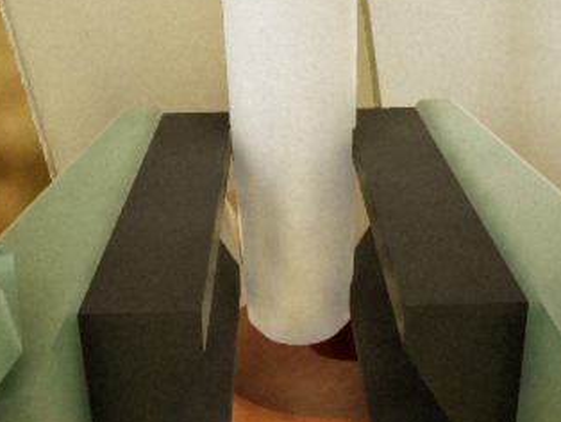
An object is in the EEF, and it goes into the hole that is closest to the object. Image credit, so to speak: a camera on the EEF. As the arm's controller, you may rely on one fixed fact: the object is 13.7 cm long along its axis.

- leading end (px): (300, 321)
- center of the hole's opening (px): (373, 321)
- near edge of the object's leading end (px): (303, 350)
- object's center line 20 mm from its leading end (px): (294, 161)
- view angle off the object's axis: 57°
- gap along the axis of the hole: 2 mm
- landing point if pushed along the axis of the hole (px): (303, 335)
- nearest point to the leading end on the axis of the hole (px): (371, 306)

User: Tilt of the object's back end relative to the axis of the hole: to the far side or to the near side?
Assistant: near side

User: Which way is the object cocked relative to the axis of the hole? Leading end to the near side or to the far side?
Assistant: far side

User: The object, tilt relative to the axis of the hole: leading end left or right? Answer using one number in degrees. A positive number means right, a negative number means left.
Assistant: -9
